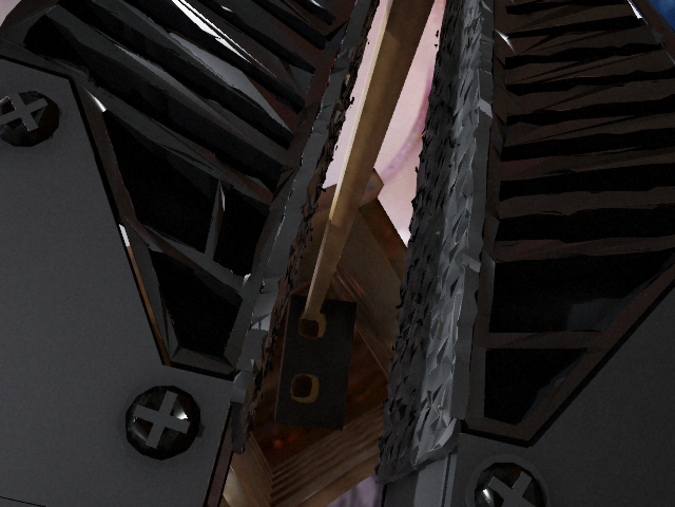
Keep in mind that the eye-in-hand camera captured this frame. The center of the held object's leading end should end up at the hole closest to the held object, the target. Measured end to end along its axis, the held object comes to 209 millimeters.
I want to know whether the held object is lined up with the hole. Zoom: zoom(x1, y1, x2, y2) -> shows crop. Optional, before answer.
zoom(250, 250, 360, 360)
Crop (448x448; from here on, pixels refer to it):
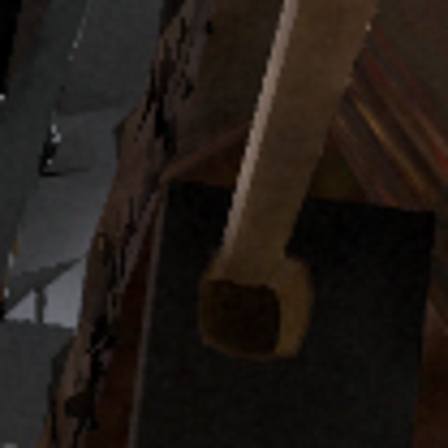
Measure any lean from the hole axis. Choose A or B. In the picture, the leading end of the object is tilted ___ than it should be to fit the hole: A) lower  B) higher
A
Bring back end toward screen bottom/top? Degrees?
Toward screen bottom, 9.7°
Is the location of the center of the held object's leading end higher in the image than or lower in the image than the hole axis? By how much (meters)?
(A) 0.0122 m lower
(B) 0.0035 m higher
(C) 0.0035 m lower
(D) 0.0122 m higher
B
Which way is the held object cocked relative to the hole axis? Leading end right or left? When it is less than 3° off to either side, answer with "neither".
neither
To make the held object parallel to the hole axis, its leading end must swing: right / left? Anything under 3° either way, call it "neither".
neither
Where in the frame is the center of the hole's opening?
[255, 302]
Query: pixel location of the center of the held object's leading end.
[249, 259]
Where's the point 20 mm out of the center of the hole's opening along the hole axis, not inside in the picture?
[268, 287]
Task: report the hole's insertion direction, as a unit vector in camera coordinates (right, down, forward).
[-0.09, 0.16, 0.98]
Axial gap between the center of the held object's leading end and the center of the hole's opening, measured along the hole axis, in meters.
Can't tell exactly from nearly end-on: roughly 0.0000 to 0.0100 m. A side view would help.
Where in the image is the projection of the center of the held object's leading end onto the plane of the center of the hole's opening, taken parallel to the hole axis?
[247, 262]
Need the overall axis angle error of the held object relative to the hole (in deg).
9.8°
